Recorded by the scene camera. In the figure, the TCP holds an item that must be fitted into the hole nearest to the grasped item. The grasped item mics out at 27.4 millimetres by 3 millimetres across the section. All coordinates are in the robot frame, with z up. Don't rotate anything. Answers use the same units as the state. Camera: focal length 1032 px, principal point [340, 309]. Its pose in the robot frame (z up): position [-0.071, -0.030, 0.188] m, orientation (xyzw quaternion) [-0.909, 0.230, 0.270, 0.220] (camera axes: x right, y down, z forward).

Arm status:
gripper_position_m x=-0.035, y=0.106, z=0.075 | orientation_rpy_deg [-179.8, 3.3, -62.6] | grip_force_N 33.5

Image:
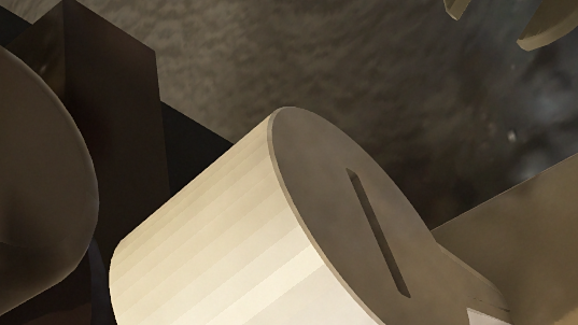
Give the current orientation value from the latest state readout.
[-179.8, 3.3, -62.6]
